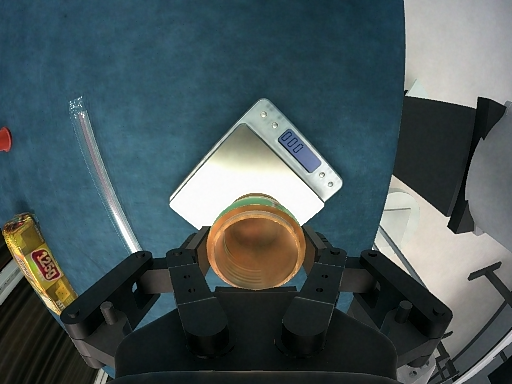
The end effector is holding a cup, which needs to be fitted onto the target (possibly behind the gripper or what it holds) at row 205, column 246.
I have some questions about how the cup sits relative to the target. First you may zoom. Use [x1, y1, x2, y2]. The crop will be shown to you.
[160, 40, 430, 310]
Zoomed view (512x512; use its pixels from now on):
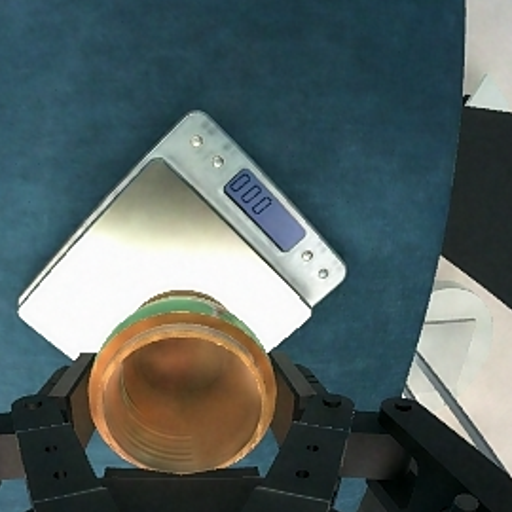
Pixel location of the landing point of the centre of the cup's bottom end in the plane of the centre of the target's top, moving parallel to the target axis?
(181, 322)
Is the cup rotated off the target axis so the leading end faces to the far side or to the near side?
Far side
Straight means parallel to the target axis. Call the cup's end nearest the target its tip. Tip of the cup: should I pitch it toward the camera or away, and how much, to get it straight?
Toward, 10°
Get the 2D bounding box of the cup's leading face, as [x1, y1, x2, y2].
[122, 288, 241, 398]
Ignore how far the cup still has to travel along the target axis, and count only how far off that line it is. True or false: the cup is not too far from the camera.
False
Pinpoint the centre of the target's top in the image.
(163, 314)
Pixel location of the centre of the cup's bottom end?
(182, 346)
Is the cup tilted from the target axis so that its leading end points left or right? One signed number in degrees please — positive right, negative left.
1
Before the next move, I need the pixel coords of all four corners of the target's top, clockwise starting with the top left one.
(157, 152), (317, 313), (169, 431), (12, 313)
